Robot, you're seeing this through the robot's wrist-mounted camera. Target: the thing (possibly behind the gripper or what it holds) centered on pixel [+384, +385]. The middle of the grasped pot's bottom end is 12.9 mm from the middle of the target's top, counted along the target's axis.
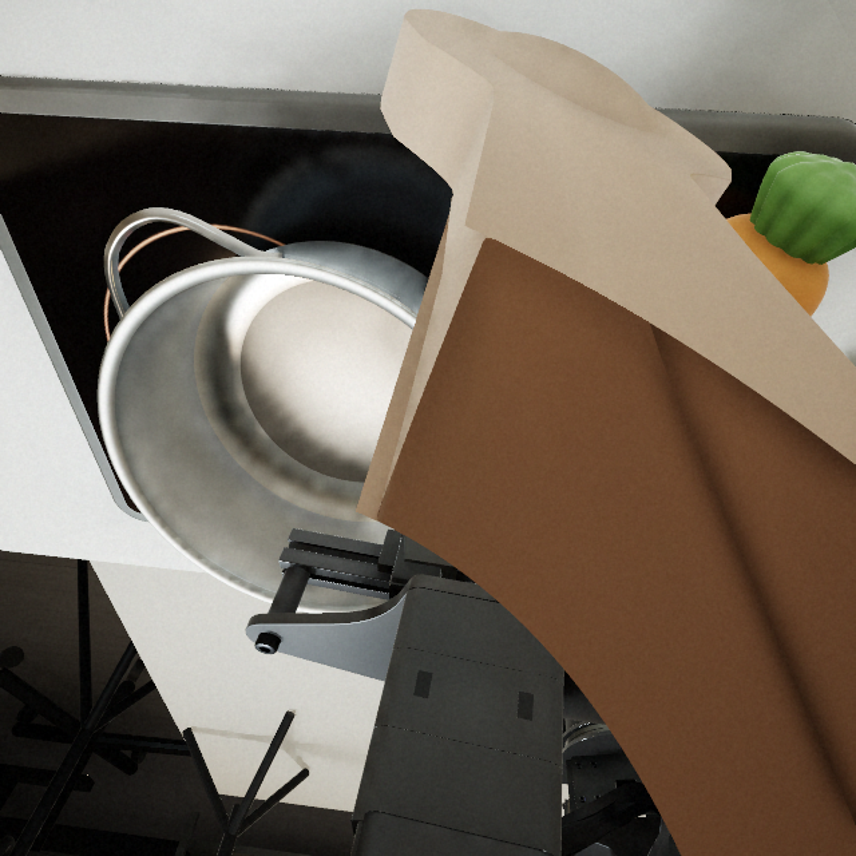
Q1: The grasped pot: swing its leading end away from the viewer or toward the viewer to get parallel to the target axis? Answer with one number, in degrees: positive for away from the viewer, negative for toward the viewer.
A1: -6
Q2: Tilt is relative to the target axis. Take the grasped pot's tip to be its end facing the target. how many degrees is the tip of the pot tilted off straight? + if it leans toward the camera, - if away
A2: -6°
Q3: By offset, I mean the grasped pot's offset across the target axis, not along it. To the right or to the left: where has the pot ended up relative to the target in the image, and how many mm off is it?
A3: To the left, 12.7 mm
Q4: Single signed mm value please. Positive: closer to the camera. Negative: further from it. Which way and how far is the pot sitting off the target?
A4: 1.8
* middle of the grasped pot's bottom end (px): (347, 390)
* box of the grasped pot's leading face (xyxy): [220, 255, 480, 497]
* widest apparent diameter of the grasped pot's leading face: 272 px
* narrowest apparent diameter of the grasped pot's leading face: 228 px
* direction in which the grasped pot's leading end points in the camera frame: [0.17, -0.50, 0.85]
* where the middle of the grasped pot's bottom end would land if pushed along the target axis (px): (354, 371)
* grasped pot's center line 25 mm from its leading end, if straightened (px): (331, 432)
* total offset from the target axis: 12.8 mm
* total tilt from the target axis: 8°
